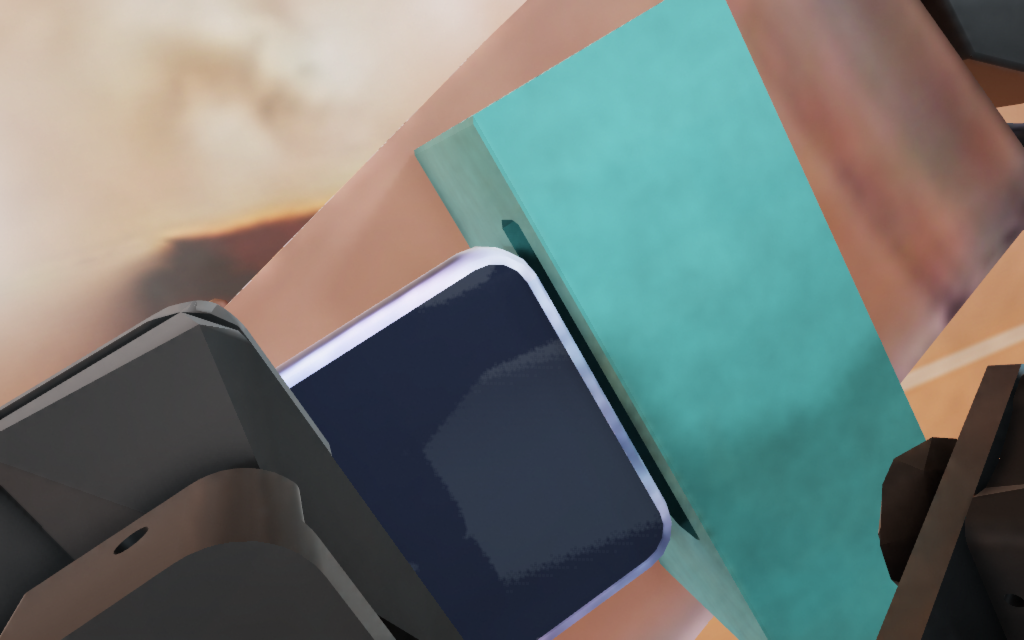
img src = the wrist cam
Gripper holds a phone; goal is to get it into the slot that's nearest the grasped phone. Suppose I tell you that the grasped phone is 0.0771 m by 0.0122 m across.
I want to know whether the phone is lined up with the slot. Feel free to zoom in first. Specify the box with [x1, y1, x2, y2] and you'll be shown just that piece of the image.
[230, 100, 770, 640]
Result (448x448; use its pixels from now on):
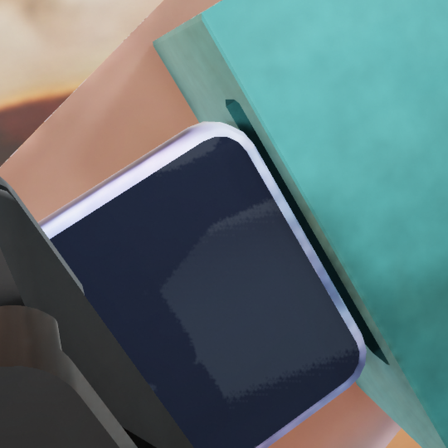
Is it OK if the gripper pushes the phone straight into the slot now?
Not yet. Twist the phone 2.4° counterclockwise, as seen from its tail end. Then push it straight in.
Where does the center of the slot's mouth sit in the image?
[308, 237]
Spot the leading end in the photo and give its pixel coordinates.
[305, 240]
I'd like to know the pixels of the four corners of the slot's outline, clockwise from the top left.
[221, 99], [237, 99], [392, 368], [366, 348]
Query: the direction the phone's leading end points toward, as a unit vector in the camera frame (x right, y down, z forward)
[0.83, -0.54, 0.15]
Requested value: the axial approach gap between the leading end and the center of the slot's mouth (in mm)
1.2 mm
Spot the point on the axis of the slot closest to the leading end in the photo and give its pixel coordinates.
[304, 239]
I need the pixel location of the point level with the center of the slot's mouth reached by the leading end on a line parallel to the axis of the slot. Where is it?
[309, 237]
